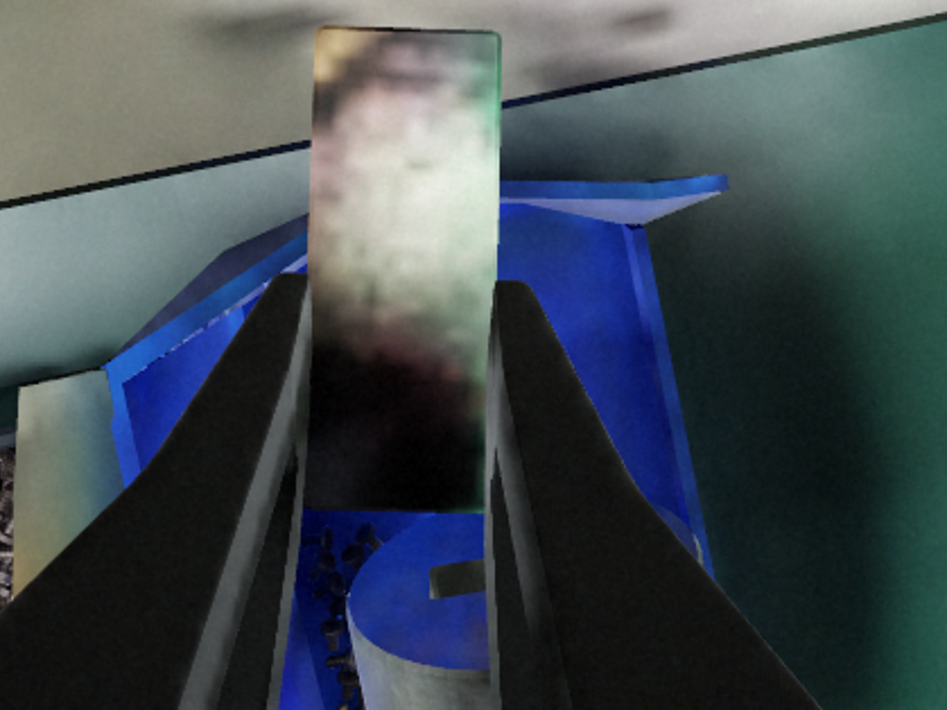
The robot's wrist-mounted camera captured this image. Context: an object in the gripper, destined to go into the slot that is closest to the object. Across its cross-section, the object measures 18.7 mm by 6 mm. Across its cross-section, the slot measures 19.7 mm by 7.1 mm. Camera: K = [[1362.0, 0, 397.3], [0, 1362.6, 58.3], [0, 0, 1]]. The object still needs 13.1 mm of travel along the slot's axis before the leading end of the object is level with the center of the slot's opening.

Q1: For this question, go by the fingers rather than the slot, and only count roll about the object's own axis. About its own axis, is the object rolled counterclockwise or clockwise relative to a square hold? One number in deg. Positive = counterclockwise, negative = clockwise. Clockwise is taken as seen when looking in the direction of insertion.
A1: 2
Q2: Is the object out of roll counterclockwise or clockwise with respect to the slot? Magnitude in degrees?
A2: Counterclockwise, 3°
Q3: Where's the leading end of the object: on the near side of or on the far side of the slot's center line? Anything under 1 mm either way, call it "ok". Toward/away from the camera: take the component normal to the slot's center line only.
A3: Near side
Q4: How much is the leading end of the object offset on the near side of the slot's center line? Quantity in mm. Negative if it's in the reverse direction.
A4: 8.2
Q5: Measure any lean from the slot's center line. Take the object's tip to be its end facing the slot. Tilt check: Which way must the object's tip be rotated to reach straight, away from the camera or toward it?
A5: The tip must be rotated 11° away from the camera.
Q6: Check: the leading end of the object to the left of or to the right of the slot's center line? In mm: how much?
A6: Left, 11.4 mm
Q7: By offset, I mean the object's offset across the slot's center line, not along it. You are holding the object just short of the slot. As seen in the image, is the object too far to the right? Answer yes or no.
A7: No
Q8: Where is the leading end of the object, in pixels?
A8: [394, 505]
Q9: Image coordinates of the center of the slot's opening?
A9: [520, 567]
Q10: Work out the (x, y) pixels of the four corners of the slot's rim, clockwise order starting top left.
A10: [428, 567], [608, 536], [617, 568], [429, 600]
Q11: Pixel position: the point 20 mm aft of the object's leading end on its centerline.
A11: [400, 300]
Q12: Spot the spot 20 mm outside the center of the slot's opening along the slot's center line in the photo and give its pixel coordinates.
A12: [486, 388]
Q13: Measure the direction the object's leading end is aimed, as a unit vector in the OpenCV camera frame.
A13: [-0.03, 1.00, -0.08]
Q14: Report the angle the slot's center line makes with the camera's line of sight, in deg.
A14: 63°
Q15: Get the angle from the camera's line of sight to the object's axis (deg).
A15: 77°
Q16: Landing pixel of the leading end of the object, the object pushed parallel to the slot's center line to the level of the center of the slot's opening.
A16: [419, 629]
